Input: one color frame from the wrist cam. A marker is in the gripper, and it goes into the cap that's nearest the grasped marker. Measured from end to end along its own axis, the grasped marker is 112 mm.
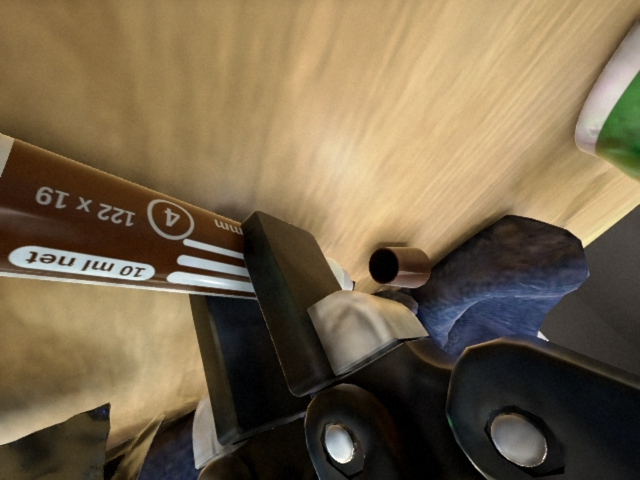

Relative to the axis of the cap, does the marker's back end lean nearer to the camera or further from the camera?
nearer
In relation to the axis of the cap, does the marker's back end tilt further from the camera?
no
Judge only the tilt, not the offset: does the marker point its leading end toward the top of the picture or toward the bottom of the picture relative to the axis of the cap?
down
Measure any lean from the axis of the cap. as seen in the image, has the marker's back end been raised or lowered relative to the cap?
it's been raised.
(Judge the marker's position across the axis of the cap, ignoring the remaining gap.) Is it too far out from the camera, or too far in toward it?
Too far out from the camera, 7.0 mm.
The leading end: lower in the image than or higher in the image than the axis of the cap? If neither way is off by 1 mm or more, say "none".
lower
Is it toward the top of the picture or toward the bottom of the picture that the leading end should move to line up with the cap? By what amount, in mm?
up, 8.5 mm
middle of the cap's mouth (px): (383, 265)
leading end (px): (354, 286)
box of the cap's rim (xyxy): [369, 249, 398, 282]
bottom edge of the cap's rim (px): (383, 283)
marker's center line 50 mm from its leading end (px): (261, 264)
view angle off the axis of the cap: 34.7°
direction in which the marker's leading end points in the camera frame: [0.58, 0.25, 0.77]
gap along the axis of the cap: 10.2 mm
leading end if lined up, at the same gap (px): (367, 264)
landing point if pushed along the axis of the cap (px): (369, 286)
